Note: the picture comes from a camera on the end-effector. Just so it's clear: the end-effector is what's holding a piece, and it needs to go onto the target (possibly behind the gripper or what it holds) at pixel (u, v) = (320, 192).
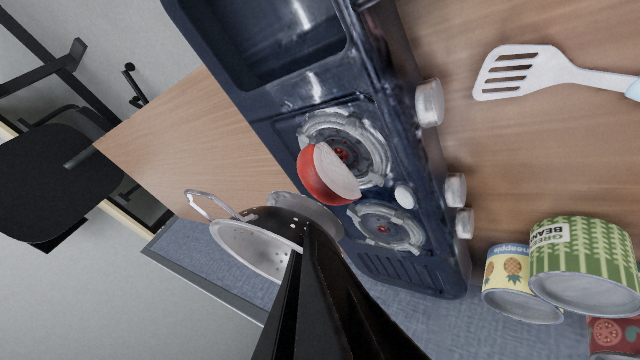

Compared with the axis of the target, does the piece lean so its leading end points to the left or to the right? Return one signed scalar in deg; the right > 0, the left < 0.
-4
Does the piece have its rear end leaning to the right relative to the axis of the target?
Yes
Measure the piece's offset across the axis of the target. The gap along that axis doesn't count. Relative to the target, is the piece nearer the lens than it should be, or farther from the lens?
Nearer
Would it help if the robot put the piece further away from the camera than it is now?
Yes
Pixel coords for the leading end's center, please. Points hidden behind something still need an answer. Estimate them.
(304, 217)
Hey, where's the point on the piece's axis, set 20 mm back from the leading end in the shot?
(292, 241)
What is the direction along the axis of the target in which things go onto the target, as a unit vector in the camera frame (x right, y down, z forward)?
[0.46, -0.71, 0.53]
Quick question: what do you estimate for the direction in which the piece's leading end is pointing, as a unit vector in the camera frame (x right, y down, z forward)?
[0.39, -0.74, 0.55]
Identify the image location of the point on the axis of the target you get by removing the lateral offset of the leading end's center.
(304, 218)
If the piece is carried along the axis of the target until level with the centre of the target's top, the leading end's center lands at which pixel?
(321, 191)
